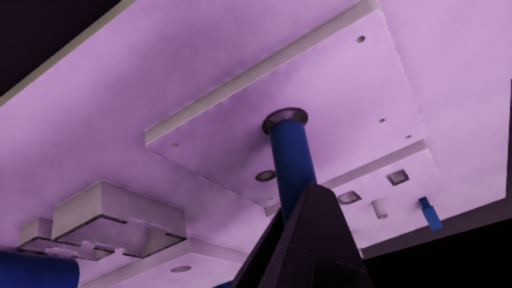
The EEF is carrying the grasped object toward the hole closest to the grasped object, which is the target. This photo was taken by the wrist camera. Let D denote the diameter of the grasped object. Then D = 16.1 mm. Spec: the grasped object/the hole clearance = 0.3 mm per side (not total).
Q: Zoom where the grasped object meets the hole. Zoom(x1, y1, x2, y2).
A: zoom(210, 90, 340, 220)
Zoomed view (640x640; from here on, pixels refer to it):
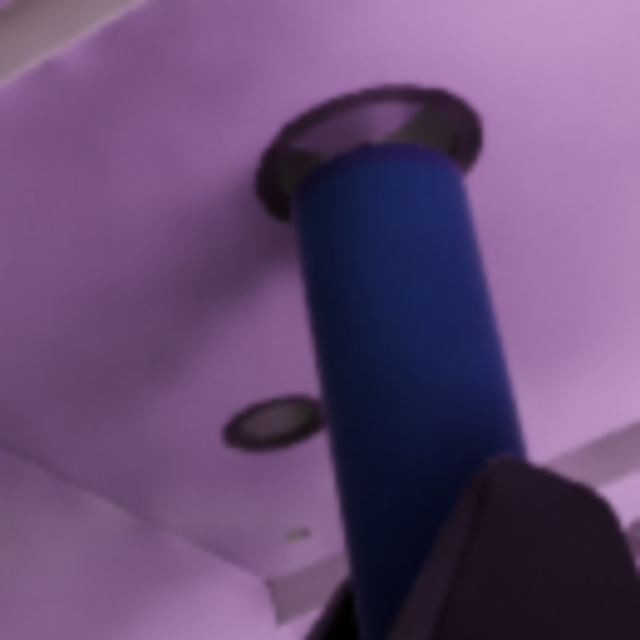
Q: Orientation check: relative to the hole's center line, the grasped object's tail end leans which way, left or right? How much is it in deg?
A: Left, 4.9°
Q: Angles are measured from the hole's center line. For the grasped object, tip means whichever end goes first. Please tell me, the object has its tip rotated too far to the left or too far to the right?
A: Too far to the right.
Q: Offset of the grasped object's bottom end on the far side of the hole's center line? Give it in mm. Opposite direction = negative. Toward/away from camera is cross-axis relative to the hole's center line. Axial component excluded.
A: -2
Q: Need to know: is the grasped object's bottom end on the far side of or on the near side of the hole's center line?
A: Near side
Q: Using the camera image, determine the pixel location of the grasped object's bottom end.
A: (376, 191)
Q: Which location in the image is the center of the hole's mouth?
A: (368, 161)
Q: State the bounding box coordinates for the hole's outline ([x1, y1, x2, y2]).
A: [278, 102, 457, 215]
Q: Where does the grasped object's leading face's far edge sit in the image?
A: (390, 237)
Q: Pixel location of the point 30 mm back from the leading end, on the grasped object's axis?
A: (434, 488)
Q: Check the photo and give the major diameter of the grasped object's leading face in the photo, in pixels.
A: 177 px
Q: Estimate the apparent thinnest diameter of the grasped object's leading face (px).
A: 99 px
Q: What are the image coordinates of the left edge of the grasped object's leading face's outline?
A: (290, 212)
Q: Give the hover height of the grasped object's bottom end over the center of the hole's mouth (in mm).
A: 5 mm
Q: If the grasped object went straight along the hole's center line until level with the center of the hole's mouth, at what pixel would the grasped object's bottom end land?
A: (363, 151)
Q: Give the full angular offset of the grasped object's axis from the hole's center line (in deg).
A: 5.0°
